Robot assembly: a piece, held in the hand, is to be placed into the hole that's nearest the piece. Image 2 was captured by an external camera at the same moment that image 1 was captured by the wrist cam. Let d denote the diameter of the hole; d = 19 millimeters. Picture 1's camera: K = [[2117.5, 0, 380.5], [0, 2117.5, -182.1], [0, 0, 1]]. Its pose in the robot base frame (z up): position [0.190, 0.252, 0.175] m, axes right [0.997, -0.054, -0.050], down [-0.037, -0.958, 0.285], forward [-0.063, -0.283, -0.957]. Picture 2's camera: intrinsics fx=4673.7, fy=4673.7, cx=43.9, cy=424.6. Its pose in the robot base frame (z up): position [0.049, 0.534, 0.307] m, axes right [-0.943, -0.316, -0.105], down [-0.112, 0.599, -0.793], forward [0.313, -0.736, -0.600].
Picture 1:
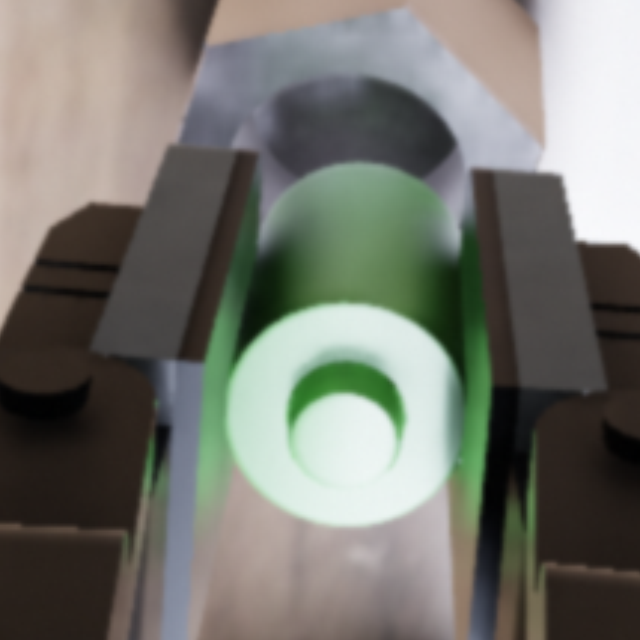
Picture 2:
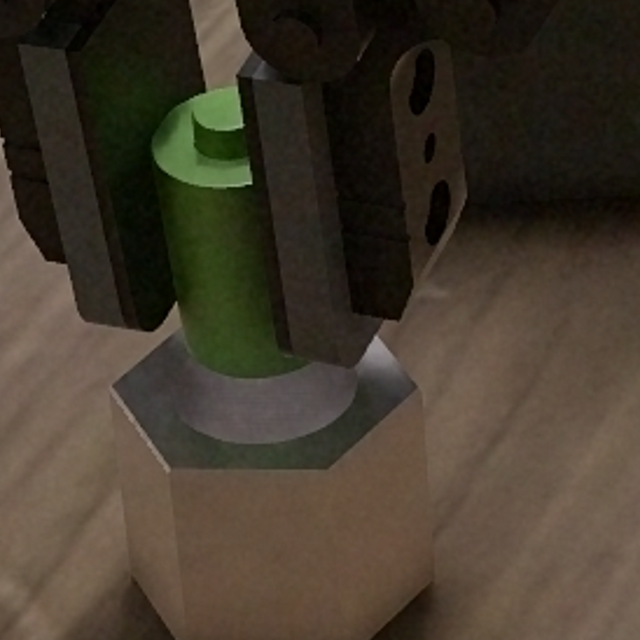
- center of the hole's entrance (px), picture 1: x=346, y=184
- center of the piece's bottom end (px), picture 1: x=360, y=259
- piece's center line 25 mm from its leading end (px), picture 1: x=345, y=419
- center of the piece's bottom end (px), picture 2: x=262, y=328
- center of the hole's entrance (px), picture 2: x=263, y=386
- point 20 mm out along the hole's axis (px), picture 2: x=248, y=224
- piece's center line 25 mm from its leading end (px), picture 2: x=232, y=132
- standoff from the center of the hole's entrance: 4 mm
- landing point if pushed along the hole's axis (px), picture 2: x=265, y=359
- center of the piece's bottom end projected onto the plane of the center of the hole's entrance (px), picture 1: x=363, y=235
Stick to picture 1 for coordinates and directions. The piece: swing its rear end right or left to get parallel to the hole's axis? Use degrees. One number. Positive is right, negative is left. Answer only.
-1
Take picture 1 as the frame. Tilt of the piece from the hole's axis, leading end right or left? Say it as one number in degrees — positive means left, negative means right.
1
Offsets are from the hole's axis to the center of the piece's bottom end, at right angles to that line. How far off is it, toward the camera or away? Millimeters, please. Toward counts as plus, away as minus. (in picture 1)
-4 mm
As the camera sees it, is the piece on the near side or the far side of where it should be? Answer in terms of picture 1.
the far side
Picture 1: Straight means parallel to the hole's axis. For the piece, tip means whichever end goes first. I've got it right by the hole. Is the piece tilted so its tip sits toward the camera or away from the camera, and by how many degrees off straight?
Tip away from the camera, 4°
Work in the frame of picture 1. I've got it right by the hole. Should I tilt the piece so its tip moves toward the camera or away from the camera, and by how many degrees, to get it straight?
Tip toward the camera, 4°
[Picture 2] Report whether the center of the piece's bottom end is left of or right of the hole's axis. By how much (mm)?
0 mm
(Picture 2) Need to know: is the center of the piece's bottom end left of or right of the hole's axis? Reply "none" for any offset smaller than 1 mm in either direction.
none
